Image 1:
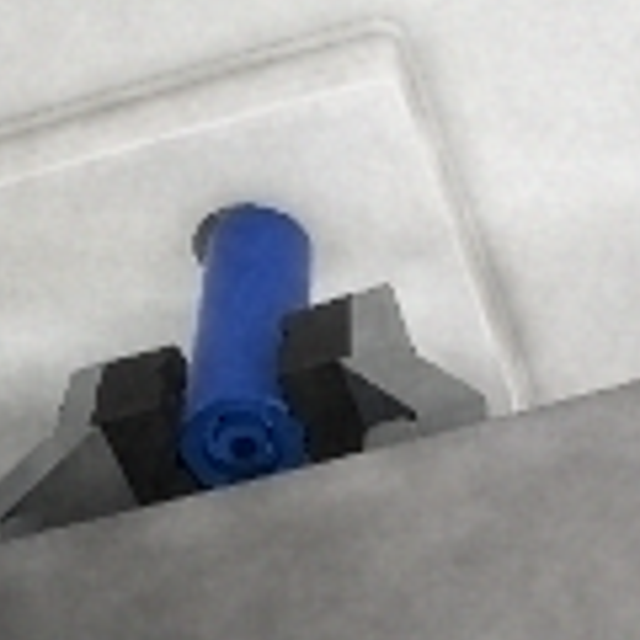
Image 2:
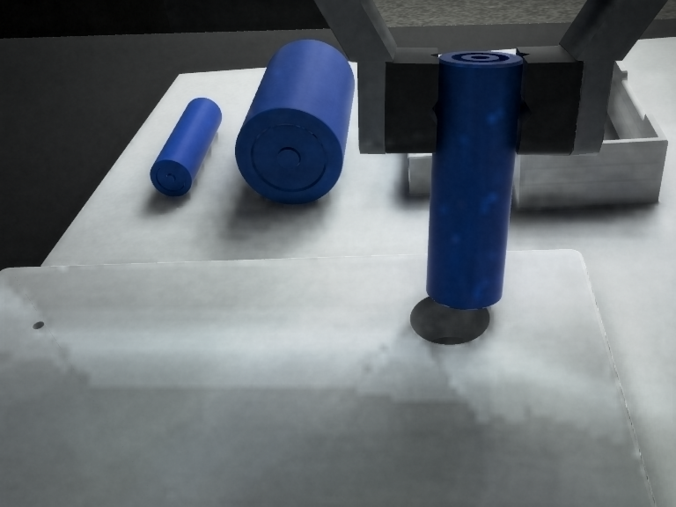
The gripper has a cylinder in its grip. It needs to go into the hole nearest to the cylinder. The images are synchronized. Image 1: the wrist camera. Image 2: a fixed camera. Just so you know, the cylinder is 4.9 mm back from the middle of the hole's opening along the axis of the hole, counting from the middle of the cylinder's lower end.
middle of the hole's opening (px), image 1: x=247, y=246
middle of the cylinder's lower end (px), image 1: x=259, y=252
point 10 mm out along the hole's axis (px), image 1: x=243, y=291
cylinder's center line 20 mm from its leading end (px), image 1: x=253, y=322
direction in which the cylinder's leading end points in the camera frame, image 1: [0.07, -0.53, 0.85]
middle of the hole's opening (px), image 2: x=449, y=317
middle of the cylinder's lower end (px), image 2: x=463, y=292
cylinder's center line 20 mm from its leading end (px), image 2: x=469, y=205
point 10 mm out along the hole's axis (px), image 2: x=448, y=280
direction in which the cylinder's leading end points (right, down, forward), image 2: [0.01, 0.91, 0.42]
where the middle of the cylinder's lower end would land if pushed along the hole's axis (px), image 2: x=463, y=309
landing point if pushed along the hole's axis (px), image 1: x=261, y=231
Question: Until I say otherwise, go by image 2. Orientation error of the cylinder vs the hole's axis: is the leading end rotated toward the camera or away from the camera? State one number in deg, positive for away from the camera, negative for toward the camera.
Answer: -12
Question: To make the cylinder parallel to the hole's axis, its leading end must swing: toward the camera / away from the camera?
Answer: away
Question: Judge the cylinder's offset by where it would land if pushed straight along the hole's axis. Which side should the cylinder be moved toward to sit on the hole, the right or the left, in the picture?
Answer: left
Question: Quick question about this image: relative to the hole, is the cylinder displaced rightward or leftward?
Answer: It's displaced rightward.
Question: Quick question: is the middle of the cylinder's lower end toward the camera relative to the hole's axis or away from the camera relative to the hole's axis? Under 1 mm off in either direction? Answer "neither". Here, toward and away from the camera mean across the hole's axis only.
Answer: away
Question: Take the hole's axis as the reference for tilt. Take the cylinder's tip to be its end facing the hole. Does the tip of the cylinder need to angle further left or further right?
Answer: Further right
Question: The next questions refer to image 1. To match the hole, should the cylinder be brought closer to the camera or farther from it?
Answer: Farther
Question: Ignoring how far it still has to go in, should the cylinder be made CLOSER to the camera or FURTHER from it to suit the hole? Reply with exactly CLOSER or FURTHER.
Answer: FURTHER
